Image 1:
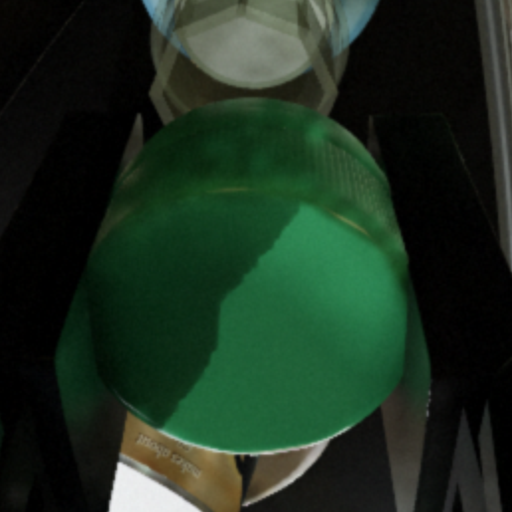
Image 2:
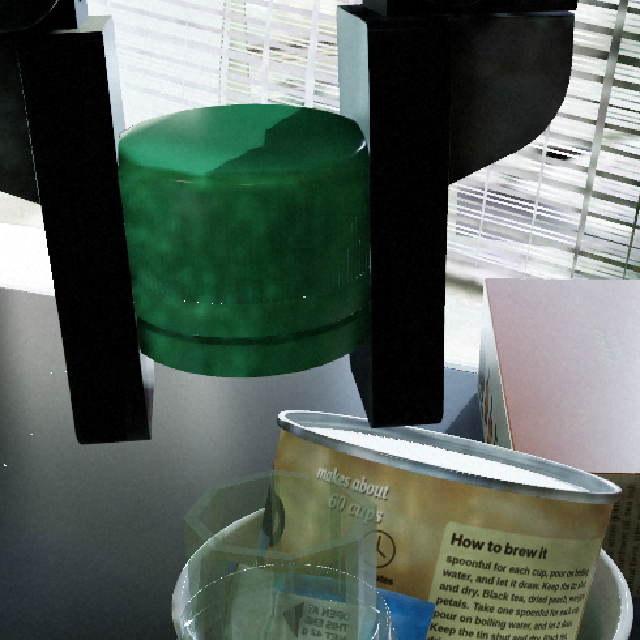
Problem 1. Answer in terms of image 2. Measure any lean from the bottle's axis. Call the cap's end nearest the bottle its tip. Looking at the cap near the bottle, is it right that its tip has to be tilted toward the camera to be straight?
Yes
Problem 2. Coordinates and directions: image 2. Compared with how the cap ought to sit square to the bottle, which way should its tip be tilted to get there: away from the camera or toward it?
Toward it
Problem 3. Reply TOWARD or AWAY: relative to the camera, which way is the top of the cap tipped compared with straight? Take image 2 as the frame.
TOWARD
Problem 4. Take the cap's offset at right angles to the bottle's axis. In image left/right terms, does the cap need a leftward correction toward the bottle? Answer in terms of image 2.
No
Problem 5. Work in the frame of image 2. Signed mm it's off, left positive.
2 mm
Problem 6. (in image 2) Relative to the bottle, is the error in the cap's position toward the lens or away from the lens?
Away from the lens
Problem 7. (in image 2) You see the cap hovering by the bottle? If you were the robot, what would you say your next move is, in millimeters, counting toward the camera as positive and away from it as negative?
+5 mm
